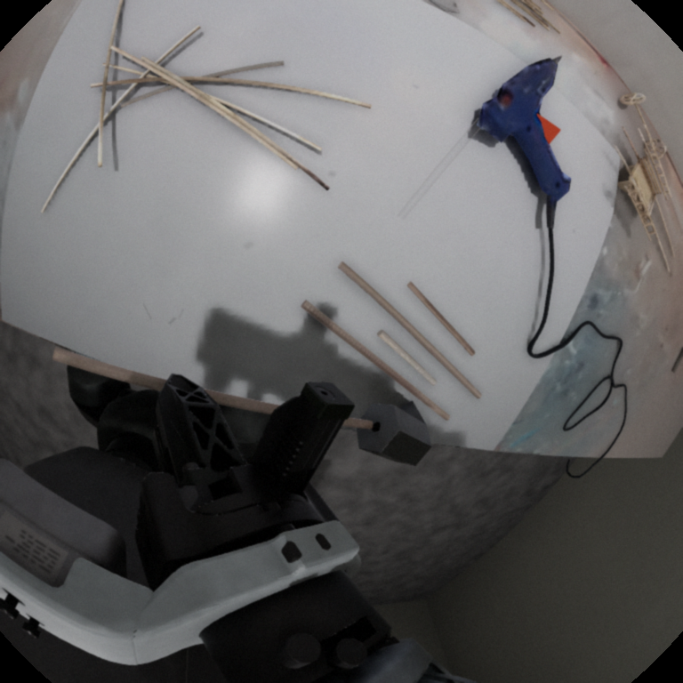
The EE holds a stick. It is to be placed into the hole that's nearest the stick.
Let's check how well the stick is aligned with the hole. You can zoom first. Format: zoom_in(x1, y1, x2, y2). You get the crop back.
zoom_in(330, 370, 430, 470)
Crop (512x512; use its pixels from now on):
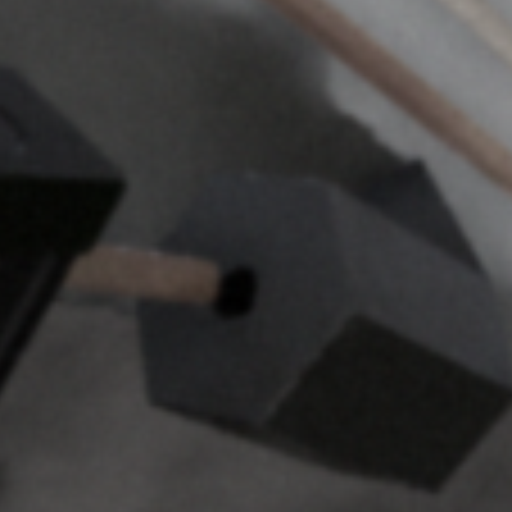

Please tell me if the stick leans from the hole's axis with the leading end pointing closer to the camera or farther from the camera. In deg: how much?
Closer, 1 deg

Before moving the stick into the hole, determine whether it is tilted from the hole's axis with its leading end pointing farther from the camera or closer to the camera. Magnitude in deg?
Closer, 1 deg

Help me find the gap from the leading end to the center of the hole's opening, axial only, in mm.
6.7 mm

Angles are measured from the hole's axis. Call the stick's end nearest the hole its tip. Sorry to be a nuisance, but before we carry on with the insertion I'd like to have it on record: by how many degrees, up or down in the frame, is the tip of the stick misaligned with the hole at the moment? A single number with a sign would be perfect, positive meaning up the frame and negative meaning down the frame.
+13°

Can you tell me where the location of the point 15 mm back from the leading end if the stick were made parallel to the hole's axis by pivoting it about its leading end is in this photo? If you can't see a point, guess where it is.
(141, 251)

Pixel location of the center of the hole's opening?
(235, 293)

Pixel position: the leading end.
(204, 282)

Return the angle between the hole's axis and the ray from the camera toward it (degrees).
41 deg

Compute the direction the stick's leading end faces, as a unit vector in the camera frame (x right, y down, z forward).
[0.76, 0.27, 0.60]

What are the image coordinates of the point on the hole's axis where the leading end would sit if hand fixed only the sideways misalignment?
(208, 280)
